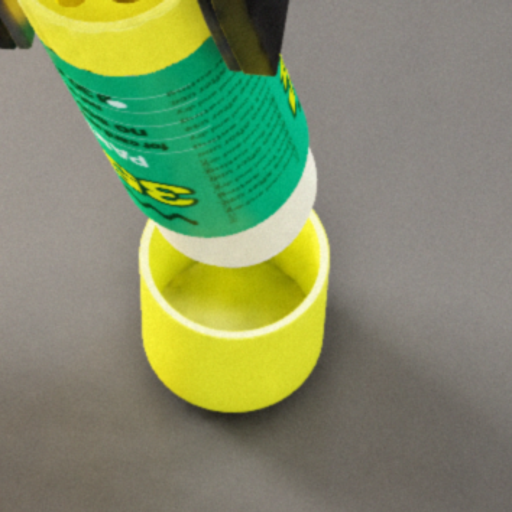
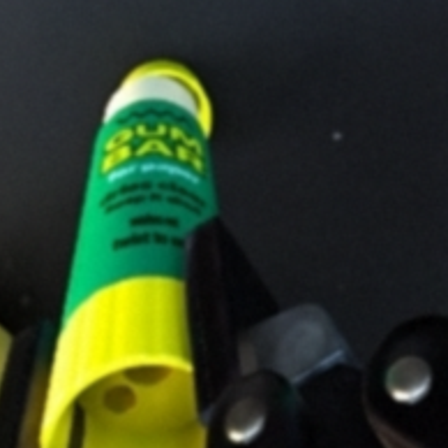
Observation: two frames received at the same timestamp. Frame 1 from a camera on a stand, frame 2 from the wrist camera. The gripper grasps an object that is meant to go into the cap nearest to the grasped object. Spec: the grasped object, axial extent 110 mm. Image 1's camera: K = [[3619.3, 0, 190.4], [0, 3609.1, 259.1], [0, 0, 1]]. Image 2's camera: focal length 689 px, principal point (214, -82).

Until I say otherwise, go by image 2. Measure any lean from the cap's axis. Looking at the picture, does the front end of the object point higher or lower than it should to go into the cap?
higher
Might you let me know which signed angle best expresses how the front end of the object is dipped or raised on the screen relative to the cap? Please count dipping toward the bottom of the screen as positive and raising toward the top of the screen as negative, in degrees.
-14°
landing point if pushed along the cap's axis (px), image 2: (152, 107)
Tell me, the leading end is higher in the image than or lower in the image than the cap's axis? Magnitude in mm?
higher, 3.8 mm
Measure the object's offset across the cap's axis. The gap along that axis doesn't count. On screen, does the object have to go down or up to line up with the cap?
Down
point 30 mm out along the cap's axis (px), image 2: (163, 141)
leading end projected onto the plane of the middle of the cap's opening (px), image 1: (236, 228)
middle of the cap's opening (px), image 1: (234, 255)
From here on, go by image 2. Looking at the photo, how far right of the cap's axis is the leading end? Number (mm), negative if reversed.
-3.1
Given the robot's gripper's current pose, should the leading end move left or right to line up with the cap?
right
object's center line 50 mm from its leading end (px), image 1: (183, 86)
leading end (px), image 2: (152, 114)
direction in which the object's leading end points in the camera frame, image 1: [0.17, 0.30, 0.94]
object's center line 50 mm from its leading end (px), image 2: (150, 208)
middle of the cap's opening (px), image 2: (162, 119)
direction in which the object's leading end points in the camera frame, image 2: [-0.08, -0.15, 0.99]
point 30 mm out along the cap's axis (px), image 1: (236, 163)
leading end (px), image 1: (236, 194)
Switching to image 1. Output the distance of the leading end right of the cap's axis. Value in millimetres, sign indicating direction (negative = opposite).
0.2
